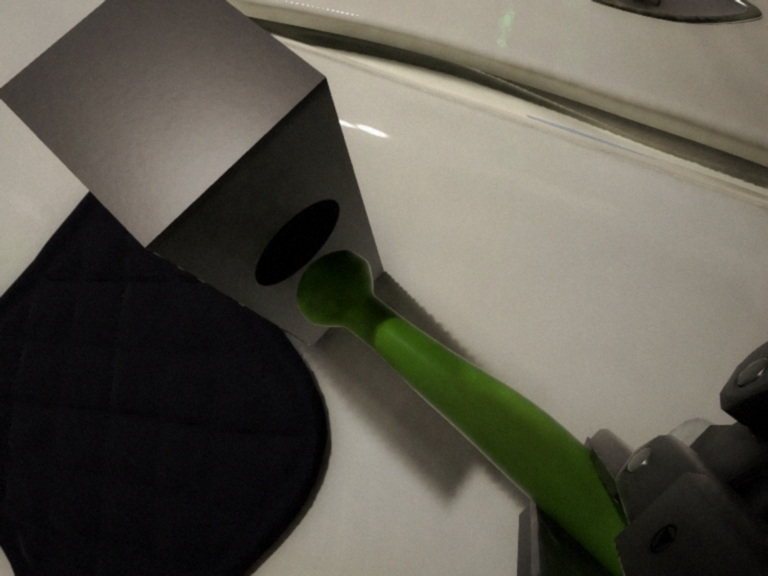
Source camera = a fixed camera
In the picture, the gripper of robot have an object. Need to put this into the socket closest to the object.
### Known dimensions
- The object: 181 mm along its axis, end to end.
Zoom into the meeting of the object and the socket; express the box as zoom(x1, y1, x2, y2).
zoom(200, 100, 580, 480)
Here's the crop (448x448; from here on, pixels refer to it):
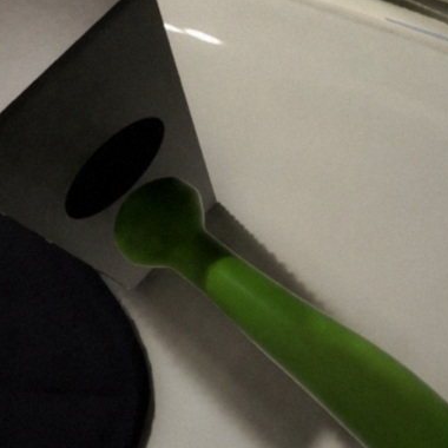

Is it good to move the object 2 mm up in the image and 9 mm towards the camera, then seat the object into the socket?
No. Tilt the object's rear end 3° towards the camera, pivoting on its leading end. Then make that move, and slide it straight in.
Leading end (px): (130, 196)
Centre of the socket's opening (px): (117, 169)
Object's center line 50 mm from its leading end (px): (308, 359)
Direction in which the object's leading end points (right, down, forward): [-0.73, -0.65, 0.19]
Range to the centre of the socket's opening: 11.0 cm
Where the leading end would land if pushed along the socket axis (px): (123, 190)
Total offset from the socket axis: 10 mm
